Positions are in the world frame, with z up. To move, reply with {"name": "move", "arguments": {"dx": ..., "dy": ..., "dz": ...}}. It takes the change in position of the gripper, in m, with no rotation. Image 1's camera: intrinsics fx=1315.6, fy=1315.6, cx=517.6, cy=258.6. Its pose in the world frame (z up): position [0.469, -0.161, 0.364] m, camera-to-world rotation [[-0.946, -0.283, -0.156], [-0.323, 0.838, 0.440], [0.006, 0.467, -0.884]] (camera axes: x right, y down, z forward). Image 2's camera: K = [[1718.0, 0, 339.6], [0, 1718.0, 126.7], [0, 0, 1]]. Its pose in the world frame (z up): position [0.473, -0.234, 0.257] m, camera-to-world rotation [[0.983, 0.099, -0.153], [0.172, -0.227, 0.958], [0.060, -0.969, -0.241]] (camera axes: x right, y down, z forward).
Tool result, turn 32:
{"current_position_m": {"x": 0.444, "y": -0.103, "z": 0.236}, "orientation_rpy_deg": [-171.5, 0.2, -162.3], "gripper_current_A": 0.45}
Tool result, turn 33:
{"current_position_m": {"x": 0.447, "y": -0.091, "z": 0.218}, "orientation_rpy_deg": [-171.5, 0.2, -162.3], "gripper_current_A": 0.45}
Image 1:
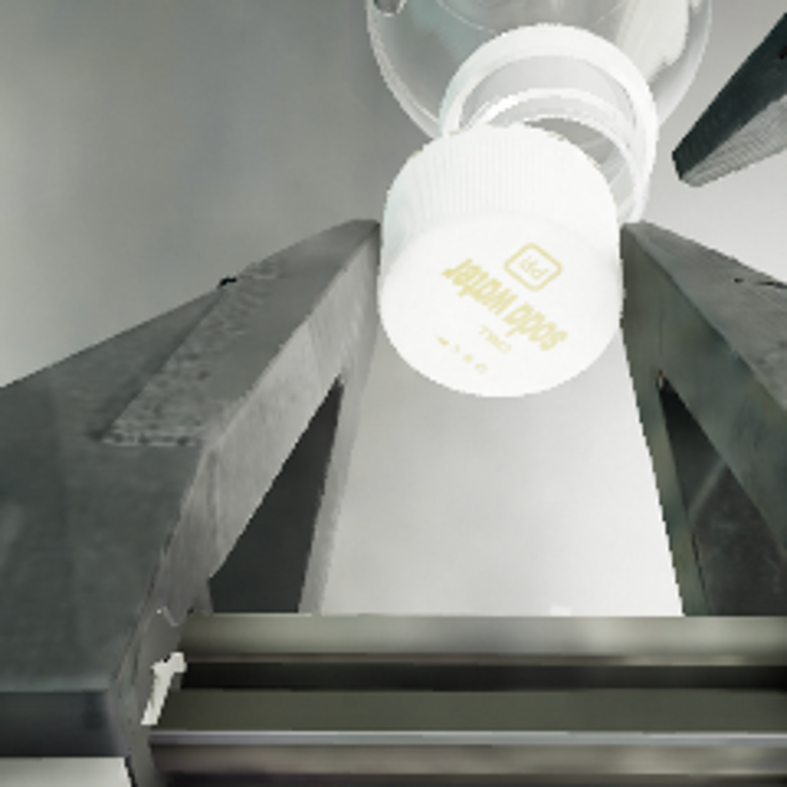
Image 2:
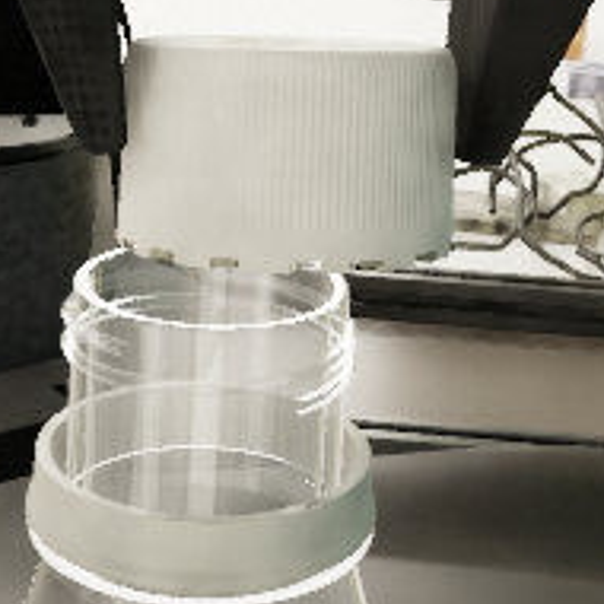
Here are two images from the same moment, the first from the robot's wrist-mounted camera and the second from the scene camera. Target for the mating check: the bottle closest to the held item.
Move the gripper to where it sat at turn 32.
{"name": "move", "arguments": {"dx": -0.003, "dy": -0.012, "dz": 0.018}}
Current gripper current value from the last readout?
0.45 A
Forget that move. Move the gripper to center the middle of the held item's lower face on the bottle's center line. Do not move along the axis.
{"name": "move", "arguments": {"dx": -0.006, "dy": -0.005, "dz": 0.000}}
